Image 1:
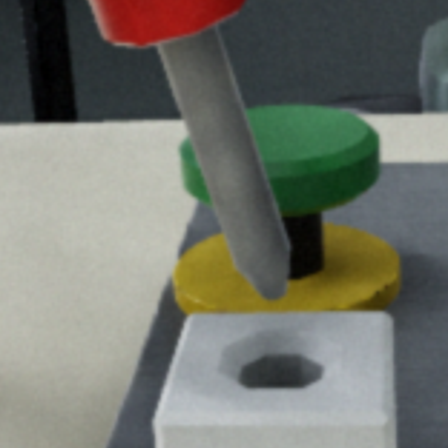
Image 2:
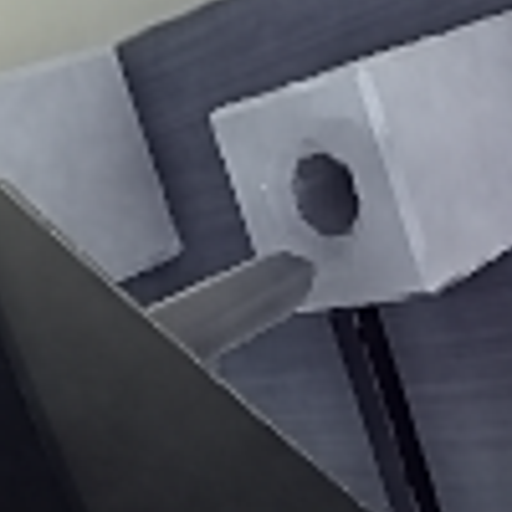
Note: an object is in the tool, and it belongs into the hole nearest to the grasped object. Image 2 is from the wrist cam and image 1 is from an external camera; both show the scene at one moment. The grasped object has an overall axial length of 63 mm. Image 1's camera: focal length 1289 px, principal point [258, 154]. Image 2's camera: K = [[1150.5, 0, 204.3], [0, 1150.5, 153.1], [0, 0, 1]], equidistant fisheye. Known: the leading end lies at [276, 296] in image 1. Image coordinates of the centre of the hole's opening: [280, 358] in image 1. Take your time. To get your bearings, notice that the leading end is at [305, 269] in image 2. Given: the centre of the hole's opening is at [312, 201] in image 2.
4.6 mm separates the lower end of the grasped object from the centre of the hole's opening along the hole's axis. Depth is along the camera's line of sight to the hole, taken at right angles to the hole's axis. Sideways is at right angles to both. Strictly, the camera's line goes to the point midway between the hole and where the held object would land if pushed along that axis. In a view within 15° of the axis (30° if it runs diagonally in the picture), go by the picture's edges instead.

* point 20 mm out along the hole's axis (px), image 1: [269, 185]
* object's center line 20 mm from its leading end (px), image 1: [221, 134]
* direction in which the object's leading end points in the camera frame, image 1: [0.30, 0.89, 0.35]
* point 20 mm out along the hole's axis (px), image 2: [171, 265]
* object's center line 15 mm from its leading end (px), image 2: [225, 311]
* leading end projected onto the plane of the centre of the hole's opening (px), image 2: [334, 254]
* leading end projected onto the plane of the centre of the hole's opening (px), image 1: [278, 332]
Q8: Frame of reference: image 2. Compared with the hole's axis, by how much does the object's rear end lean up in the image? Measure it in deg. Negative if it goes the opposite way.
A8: 0
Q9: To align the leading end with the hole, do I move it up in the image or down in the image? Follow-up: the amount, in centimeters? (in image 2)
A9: 0.60 cm up
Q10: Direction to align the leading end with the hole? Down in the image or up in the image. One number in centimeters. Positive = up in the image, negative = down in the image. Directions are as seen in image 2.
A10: 0.60
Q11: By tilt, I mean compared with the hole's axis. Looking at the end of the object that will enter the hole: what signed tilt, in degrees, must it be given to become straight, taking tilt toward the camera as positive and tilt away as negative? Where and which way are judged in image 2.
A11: 14°
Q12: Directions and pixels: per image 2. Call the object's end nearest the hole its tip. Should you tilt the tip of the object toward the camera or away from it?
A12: toward
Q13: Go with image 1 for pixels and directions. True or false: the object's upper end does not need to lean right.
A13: false
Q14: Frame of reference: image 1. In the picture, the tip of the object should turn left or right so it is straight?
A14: left
